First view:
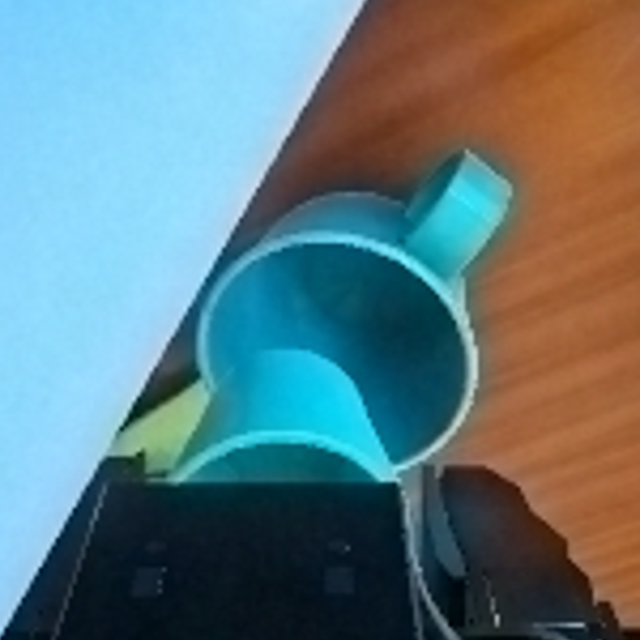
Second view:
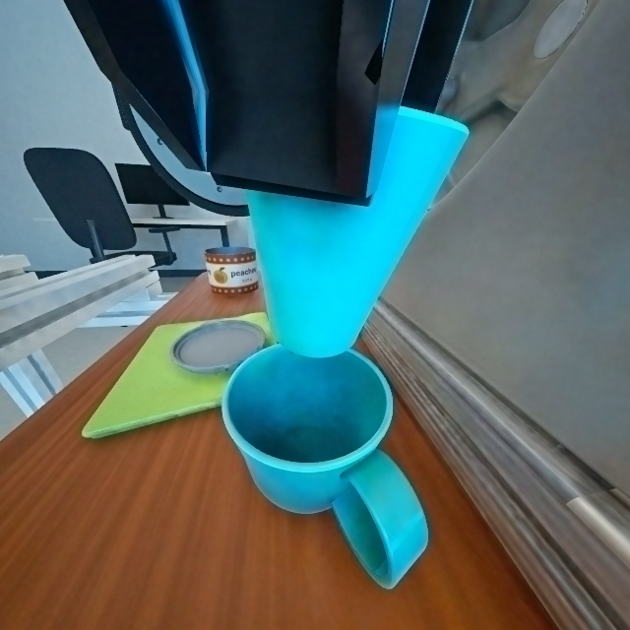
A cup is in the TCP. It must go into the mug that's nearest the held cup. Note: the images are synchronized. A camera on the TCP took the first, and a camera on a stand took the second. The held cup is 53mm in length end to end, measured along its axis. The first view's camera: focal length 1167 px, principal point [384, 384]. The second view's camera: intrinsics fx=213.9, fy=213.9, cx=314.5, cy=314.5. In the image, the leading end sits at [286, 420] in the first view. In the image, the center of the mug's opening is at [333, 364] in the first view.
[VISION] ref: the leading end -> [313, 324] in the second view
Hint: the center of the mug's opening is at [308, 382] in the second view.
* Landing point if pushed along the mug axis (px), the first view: [306, 366]
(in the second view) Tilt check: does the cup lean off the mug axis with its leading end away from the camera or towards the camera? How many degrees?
14.1° away
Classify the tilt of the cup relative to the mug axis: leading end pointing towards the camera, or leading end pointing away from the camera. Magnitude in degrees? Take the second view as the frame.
14.1° away
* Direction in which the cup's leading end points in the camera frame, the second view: [-0.12, 0.76, 0.63]
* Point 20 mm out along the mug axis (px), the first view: [316, 417]
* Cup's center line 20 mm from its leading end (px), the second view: [322, 273]
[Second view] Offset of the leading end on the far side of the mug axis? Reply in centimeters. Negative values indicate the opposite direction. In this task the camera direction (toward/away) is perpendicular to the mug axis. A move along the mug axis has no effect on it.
0.57
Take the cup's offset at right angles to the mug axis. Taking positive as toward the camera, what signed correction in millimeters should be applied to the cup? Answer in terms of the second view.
+5.7 mm
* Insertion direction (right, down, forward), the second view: [-0.03, 0.90, 0.43]
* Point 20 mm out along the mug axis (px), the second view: [309, 334]
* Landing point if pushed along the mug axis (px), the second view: [312, 371]
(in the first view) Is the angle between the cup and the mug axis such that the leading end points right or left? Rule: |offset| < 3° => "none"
Left
